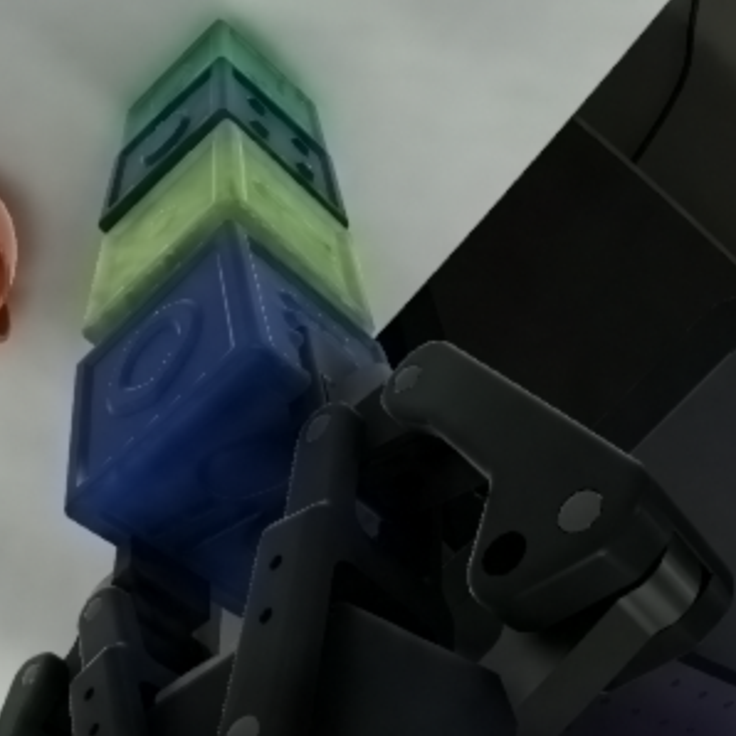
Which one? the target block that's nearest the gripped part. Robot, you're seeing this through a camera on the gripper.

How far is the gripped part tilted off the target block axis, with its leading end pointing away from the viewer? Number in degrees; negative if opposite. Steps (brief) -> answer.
If it were straight, the gripped part would be seen about 35° from end-on
It's seen about 34° from end-on
Its rear end leans 35 - 34 = 1° toward the viewer, so its leading end points away from the viewer
So: 1

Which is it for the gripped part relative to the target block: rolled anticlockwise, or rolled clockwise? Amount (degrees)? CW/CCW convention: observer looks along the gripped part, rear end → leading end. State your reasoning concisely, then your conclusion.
Across its leading end, its midline runs from (155, 421) to (311, 281)
Matched to the target block, that would run from (155, 421) to (311, 281)
So it's rolled about 0°
So: 0°

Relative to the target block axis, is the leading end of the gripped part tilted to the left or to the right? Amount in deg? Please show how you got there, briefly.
Leading end at (230, 354)
50 mm back along its center line: (252, 492)
If it were straight, that would be at (232, 498)
The difference has a component of 20.2 px to the right
At about 5.01 px/mm, that's 20.2 / 5.01 = 4.0 mm
Its rear end leans asin(4.0 / 50) = 5° that way, so its leading end points to the left
So: 5° left
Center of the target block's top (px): (228, 335)
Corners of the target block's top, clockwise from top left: (78, 337), (229, 197), (379, 332), (228, 450)
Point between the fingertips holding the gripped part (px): (245, 425)
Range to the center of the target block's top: 23.4 cm
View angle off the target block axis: 34°
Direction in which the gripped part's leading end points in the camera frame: [-0.04, -0.53, 0.84]
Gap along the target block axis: 9.0 mm
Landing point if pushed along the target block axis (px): (229, 334)
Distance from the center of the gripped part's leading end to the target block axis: 0.4 mm
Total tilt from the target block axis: 5°
